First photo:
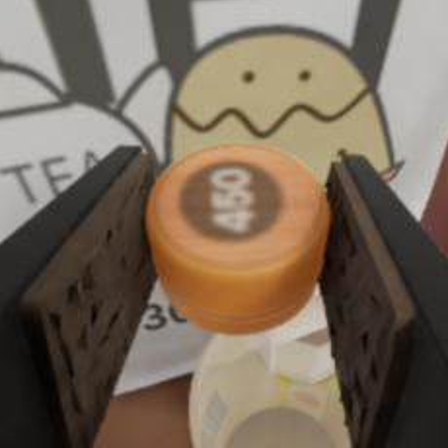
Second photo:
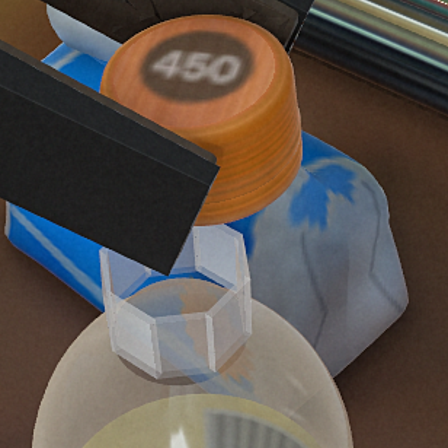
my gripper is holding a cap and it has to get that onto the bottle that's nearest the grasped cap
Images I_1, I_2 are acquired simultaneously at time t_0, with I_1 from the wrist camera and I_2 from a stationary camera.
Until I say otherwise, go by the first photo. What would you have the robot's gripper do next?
Swing the cap's tail end 4° away from the camera, pivoting on its lower end. Shift the cap 15 mm right. Then push it straight on.
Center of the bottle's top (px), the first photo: (309, 298)
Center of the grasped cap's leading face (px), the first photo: (239, 262)
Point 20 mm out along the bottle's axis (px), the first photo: (319, 237)
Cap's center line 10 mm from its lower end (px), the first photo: (239, 231)
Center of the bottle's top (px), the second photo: (173, 264)
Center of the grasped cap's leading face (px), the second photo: (208, 158)
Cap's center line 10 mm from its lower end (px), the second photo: (201, 113)
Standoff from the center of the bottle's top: 11 mm
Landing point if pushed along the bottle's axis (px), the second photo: (211, 205)
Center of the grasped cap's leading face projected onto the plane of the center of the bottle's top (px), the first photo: (241, 294)
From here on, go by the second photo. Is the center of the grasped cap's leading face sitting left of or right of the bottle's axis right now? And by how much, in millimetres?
7 mm right
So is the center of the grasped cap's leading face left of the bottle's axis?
No
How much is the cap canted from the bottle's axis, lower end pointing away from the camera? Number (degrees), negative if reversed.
0
